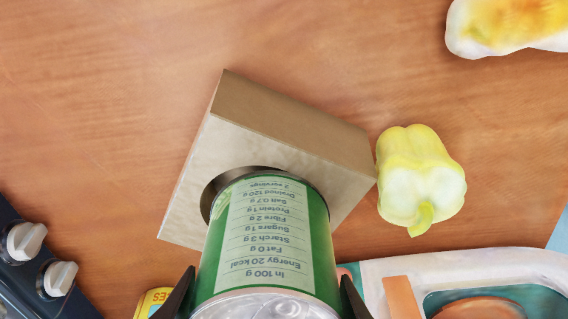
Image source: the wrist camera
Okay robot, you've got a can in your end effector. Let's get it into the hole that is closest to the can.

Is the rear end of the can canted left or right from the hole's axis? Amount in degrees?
Right, 1°
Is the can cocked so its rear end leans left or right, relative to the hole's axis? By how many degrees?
Right, 1°
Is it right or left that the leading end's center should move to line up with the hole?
Left
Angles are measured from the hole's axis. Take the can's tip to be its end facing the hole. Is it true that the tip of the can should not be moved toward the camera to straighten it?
No
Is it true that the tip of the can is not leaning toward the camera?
Yes
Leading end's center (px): (270, 218)
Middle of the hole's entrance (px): (259, 211)
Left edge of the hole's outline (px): (199, 206)
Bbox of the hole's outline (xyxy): [199, 165, 319, 249]
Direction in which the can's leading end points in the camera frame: [0.00, -0.54, 0.84]
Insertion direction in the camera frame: [0.03, -0.63, 0.78]
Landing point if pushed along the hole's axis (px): (270, 212)
